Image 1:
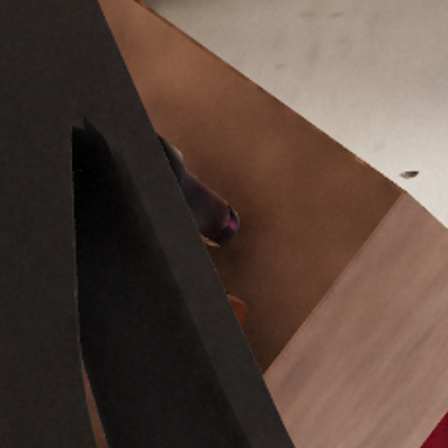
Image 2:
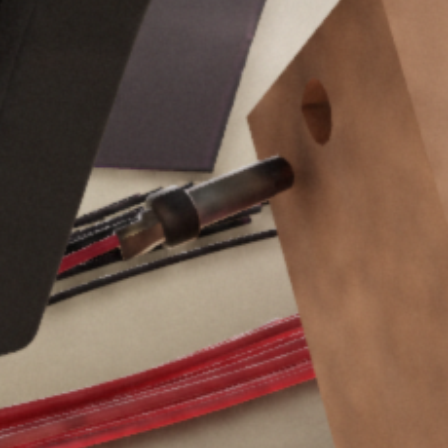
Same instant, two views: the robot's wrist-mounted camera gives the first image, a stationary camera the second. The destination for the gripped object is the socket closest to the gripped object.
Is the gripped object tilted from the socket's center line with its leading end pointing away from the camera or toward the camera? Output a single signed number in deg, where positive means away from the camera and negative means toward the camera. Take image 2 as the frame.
-0.2
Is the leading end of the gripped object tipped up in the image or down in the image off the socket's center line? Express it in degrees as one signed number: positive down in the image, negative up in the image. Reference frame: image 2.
-12.0
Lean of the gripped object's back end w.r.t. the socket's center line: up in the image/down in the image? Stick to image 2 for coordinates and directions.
down
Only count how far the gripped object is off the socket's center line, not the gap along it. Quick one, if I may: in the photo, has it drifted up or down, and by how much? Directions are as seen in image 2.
Down, 5.3 mm
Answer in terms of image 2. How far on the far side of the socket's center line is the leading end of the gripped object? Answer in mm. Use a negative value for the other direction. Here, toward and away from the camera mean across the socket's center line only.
5.8
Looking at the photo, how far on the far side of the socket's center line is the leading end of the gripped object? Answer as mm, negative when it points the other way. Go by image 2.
5.8
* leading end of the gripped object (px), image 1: (223, 228)
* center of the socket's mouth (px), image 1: (208, 323)
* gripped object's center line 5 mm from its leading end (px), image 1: (195, 206)
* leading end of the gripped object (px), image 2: (288, 170)
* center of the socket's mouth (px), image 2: (316, 111)
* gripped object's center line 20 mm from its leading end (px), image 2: (106, 244)
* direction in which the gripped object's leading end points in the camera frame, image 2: [0.85, -0.37, 0.37]
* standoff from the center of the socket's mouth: 1.5 mm
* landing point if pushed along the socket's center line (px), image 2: (302, 167)
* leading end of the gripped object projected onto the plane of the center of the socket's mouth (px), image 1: (230, 232)
